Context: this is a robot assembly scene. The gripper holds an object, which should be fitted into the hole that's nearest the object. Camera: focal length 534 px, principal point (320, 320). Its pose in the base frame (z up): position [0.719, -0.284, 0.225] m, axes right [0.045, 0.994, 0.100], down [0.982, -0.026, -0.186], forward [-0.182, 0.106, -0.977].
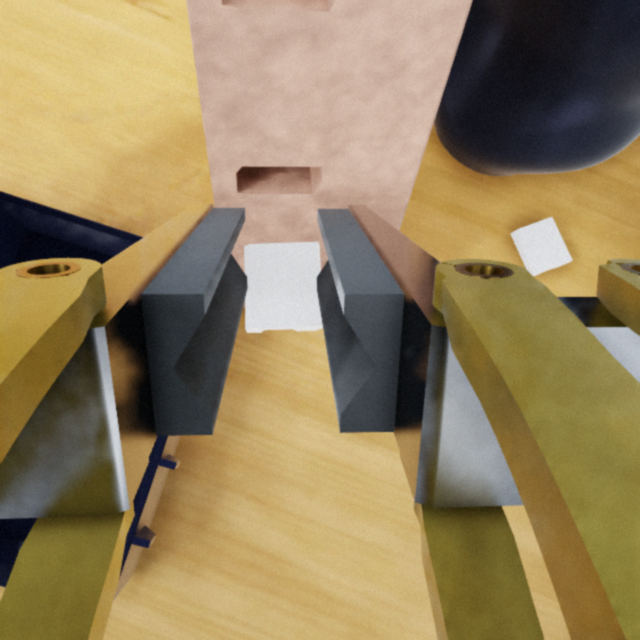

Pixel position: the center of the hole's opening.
(279, 180)
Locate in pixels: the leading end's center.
(282, 246)
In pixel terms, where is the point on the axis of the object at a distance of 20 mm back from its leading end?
(284, 321)
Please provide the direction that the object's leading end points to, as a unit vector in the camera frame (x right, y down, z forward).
[-0.04, -0.98, 0.21]
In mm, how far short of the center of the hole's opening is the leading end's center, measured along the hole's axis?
23 mm
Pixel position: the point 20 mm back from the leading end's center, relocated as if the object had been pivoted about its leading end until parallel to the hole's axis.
(285, 312)
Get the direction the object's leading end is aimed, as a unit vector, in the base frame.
[-1.00, 0.00, -0.03]
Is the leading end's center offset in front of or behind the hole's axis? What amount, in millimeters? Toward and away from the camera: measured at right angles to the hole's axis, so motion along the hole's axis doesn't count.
0 mm
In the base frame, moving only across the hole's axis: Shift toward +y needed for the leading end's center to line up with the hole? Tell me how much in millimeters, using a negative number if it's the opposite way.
0
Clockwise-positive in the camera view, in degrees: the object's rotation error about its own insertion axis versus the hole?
-4°
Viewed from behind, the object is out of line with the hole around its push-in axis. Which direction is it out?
Counterclockwise
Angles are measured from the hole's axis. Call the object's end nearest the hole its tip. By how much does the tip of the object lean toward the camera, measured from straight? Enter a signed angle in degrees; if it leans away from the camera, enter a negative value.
17°
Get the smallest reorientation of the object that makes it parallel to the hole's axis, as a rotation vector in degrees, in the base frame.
[0, -17, 0]
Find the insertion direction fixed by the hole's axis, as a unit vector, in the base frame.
[-0.94, 0.00, -0.33]
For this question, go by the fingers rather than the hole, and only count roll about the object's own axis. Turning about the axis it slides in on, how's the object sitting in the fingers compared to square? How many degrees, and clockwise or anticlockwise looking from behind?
2 degrees anticlockwise
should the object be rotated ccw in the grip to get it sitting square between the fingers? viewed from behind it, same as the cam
no
